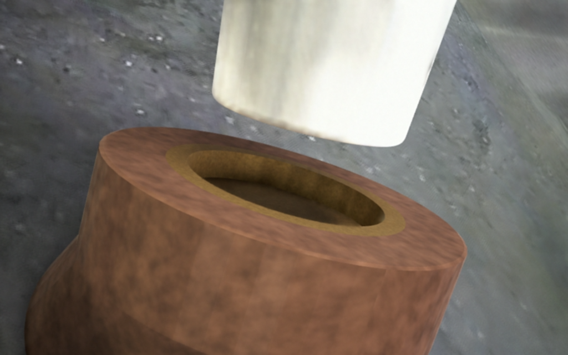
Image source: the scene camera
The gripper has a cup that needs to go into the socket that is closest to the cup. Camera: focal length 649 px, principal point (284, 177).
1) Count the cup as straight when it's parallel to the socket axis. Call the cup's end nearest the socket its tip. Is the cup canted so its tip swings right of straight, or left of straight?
Right
